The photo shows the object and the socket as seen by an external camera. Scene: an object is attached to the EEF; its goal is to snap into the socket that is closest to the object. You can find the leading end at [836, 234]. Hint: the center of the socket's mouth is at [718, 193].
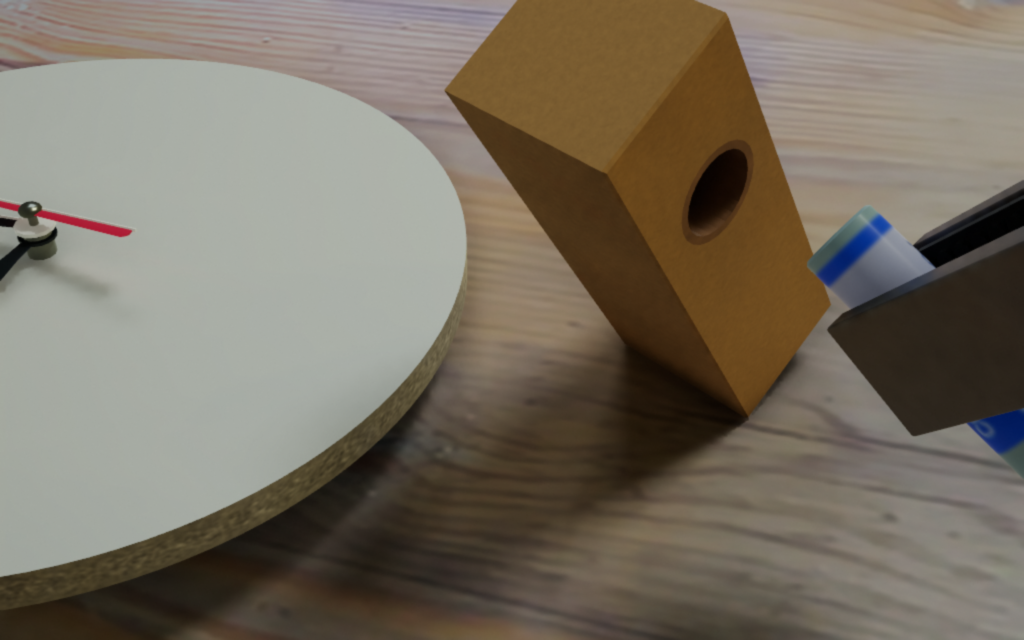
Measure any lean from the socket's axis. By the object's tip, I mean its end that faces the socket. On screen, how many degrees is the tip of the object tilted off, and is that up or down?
18°, up
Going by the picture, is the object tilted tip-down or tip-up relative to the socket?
tip-up
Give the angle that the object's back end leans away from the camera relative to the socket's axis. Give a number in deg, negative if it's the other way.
21
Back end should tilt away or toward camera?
toward
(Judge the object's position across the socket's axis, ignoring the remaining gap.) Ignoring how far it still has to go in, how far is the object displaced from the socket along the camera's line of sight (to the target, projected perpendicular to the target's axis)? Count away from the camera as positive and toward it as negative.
-2.5 mm
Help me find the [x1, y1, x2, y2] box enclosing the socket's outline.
[687, 148, 747, 236]
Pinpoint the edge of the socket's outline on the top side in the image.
[740, 149]
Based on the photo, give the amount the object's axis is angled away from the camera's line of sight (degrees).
88
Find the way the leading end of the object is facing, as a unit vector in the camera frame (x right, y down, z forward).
[-0.68, -0.71, 0.16]
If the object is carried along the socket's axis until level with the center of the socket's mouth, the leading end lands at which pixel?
[718, 177]
